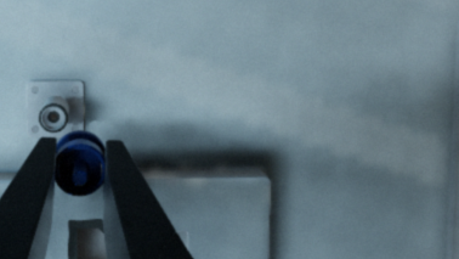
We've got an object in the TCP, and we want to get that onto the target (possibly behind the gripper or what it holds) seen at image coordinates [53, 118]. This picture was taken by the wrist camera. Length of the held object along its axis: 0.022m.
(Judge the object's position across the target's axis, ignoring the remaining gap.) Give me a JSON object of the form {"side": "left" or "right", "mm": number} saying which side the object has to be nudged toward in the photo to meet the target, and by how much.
{"side": "left", "mm": 7.4}
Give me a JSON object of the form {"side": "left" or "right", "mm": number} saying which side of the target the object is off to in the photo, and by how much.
{"side": "right", "mm": 7.4}
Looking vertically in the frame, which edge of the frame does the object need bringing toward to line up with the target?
The top edge
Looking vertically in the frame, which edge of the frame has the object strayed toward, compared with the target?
The bottom edge
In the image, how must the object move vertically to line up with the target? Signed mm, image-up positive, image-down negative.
+9.6 mm
